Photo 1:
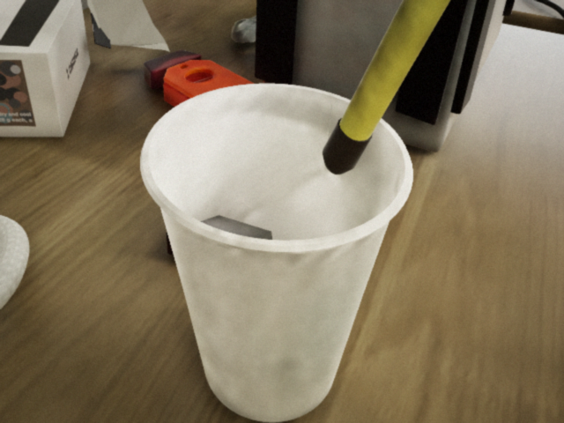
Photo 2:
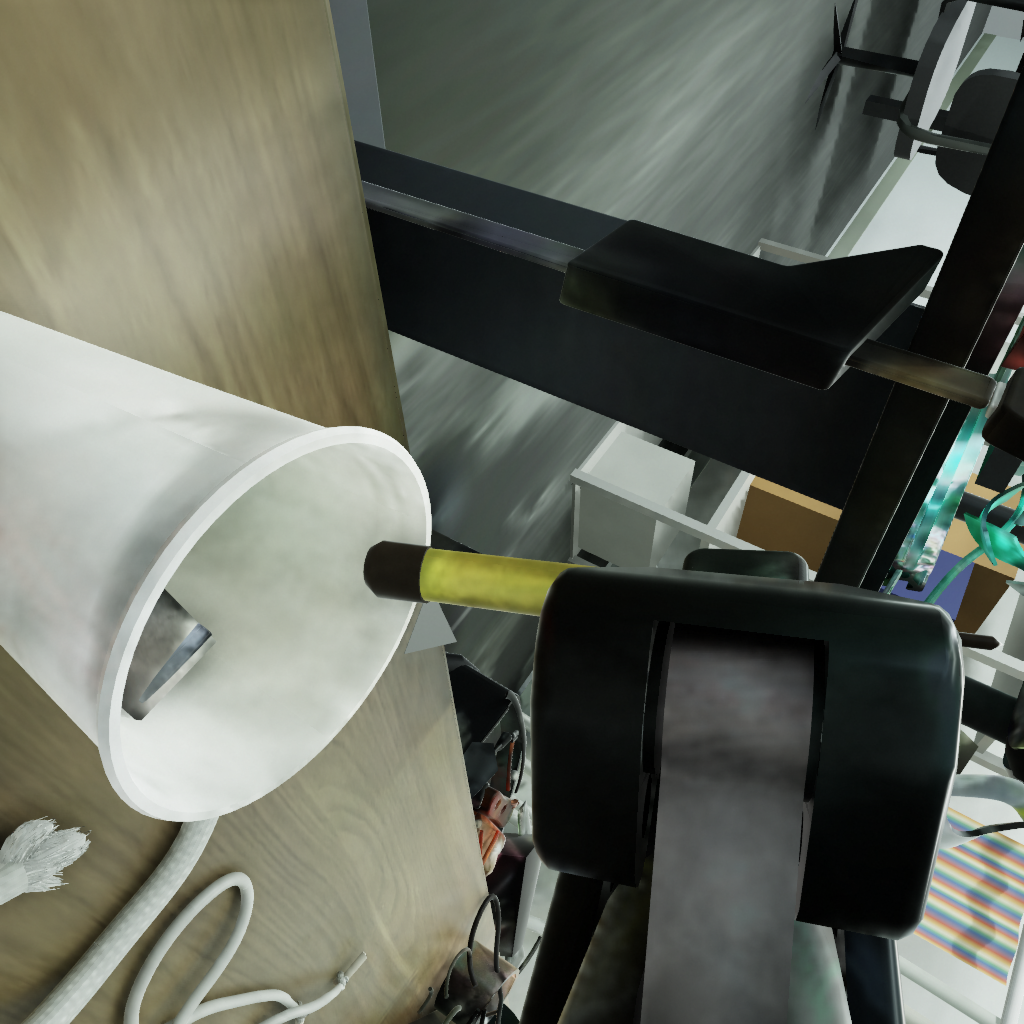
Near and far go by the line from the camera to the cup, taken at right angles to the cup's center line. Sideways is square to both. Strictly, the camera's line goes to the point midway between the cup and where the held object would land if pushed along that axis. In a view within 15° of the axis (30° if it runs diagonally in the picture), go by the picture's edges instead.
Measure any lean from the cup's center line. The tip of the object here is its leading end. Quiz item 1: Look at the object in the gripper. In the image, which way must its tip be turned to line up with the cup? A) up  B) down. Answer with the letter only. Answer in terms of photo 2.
A

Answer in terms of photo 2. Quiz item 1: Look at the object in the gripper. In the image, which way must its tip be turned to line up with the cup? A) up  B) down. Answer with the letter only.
A

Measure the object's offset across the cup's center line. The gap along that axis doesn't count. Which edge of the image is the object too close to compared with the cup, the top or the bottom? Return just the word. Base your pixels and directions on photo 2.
top

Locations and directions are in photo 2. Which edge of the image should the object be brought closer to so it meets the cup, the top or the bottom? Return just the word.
bottom

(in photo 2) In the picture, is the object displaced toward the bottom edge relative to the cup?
No

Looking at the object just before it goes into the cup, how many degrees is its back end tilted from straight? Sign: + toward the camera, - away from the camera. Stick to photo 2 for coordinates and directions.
-3°

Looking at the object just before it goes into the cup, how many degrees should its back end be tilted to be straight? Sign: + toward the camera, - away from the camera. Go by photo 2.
+3°

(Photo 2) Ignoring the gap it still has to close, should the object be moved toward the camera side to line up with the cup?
Yes

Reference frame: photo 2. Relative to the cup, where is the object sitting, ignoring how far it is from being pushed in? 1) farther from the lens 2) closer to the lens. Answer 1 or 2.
1
